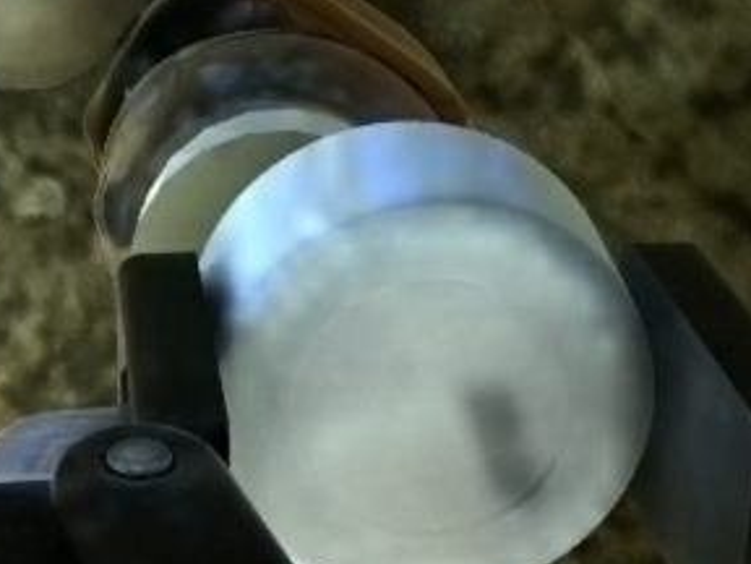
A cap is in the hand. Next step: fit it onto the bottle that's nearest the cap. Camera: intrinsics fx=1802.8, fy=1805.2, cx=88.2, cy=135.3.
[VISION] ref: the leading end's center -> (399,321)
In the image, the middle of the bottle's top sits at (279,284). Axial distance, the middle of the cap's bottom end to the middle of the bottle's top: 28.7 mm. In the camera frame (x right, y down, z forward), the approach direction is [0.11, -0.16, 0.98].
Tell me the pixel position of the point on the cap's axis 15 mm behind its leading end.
(424,390)

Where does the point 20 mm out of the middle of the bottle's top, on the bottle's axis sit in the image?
(279,331)

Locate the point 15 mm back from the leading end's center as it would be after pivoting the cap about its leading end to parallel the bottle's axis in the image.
(409,365)

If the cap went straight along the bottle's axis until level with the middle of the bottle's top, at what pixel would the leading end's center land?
(383,254)

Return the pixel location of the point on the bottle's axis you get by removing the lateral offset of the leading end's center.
(279,355)

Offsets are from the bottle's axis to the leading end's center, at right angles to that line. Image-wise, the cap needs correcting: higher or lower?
Lower

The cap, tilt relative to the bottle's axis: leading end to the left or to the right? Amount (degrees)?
Left, 5.1°

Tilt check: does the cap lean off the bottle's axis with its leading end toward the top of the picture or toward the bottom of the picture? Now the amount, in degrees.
Up, 9.0°

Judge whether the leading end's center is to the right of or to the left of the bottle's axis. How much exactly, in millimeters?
Right, 11.5 mm
